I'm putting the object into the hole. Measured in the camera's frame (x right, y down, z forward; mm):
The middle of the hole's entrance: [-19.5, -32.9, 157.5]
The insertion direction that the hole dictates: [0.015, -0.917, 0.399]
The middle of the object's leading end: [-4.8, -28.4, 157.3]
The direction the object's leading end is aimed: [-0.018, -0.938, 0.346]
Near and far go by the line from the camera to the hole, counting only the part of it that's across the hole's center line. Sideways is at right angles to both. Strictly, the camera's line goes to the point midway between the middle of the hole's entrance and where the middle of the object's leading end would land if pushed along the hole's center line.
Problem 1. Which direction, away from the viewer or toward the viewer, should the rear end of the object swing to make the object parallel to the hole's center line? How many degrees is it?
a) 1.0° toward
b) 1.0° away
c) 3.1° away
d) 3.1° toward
d
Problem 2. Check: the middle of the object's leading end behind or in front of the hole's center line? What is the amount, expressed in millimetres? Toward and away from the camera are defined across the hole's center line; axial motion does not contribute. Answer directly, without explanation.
0 mm
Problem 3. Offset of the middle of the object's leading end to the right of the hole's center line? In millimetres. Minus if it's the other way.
15
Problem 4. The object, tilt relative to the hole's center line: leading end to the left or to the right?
Left
